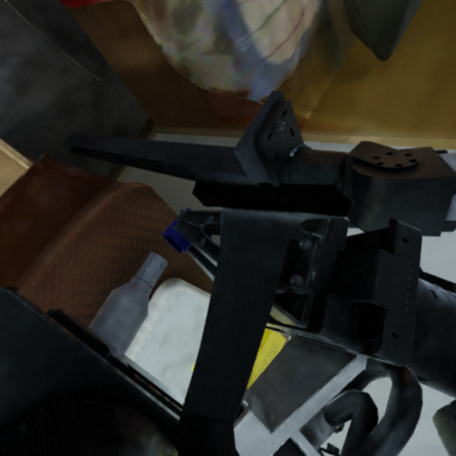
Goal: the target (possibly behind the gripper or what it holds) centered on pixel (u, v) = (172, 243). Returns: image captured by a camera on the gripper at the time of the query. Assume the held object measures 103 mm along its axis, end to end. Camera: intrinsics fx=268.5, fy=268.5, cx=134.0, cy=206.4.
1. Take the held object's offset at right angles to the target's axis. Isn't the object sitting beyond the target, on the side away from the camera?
Yes
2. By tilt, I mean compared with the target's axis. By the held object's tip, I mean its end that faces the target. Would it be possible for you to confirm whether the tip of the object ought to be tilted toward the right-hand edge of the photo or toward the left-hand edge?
It ought to be tilted toward the right-hand edge.
